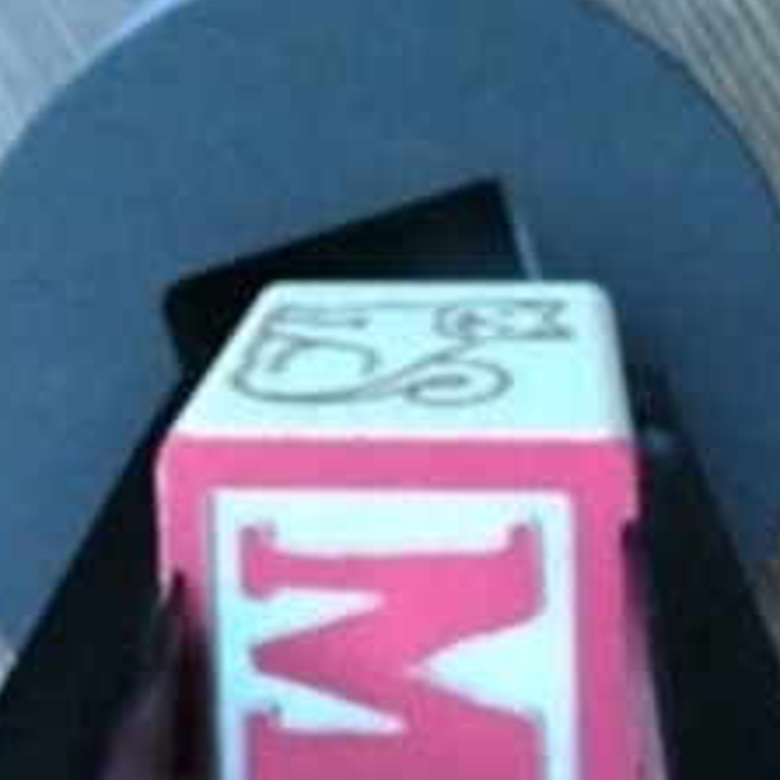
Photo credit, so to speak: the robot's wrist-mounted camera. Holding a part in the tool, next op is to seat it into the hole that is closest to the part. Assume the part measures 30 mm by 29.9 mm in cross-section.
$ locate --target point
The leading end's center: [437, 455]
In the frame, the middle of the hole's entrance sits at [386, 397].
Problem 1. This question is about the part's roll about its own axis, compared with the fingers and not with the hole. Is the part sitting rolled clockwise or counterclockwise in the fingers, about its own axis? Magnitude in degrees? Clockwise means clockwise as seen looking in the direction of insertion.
Clockwise, 1.6°
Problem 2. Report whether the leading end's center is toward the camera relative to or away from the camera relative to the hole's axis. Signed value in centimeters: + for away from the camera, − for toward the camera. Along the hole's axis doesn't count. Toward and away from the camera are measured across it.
-0.1
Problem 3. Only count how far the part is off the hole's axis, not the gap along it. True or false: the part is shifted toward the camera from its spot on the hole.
True
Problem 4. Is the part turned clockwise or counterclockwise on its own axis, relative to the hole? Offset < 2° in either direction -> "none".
Clockwise
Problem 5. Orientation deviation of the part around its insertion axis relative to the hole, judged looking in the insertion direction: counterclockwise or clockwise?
clockwise
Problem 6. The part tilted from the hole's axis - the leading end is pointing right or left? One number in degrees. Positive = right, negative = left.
9.6
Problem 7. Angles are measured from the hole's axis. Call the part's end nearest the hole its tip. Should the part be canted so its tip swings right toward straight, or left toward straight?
Left
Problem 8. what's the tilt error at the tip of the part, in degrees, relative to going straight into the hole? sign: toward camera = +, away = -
-3.2°
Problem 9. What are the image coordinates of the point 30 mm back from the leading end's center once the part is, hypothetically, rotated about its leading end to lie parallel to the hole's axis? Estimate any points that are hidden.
[483, 675]
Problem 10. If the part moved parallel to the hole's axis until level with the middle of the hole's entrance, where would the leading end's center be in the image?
[421, 377]
